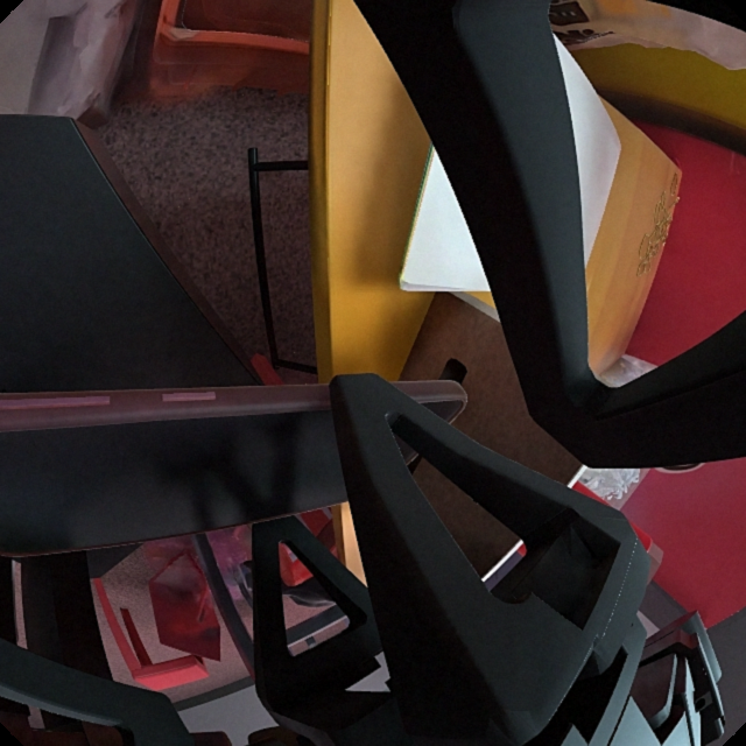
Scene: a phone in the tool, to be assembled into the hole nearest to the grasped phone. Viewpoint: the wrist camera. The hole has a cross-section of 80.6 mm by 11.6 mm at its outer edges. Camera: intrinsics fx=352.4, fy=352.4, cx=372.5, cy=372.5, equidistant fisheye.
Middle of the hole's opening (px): [422, 435]
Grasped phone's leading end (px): [415, 446]
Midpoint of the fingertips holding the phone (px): [298, 459]
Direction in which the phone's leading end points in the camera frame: [0.76, -0.01, 0.65]
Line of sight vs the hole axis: 43 degrees
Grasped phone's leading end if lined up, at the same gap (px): [398, 440]
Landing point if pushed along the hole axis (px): [439, 440]

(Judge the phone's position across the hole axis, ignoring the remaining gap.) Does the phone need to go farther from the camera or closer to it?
Farther from the camera, by 10 mm.

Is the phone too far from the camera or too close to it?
Too close to the camera, by 10 mm.

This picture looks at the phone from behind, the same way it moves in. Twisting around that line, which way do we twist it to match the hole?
Counterclockwise.

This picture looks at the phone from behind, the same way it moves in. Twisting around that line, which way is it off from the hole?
Clockwise.
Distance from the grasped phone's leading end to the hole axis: 11 mm
